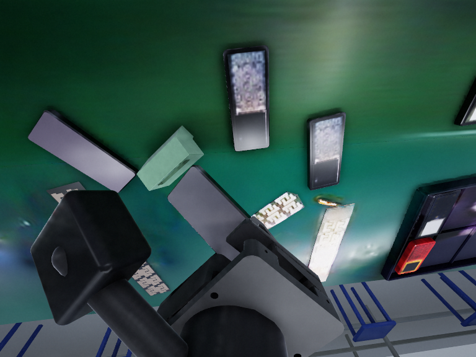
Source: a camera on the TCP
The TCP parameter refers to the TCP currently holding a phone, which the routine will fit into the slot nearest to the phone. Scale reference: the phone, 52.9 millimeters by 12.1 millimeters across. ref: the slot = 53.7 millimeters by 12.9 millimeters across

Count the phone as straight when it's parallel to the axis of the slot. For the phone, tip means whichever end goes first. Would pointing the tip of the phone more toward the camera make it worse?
No

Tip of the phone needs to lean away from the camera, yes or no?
No

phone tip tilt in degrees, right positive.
-6

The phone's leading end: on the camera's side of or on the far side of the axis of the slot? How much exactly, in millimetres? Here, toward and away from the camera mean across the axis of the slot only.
Hard to tell from this view: probably between 44.0 mm to the camera's side and 24.0 mm to the camera's side. I'd look again from closer, or from another side.
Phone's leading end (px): (181, 180)
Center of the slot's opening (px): (173, 172)
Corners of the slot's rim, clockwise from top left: (156, 185), (185, 159), (190, 159), (163, 184)
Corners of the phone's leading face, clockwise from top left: (192, 163), (197, 164), (171, 195), (165, 197)
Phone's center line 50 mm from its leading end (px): (212, 212)
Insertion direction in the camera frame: [-0.61, -0.79, 0.04]
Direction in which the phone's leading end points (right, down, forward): [-0.71, -0.69, 0.17]
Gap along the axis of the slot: 20.8 mm
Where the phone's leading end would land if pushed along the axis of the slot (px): (170, 165)
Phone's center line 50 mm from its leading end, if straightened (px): (208, 216)
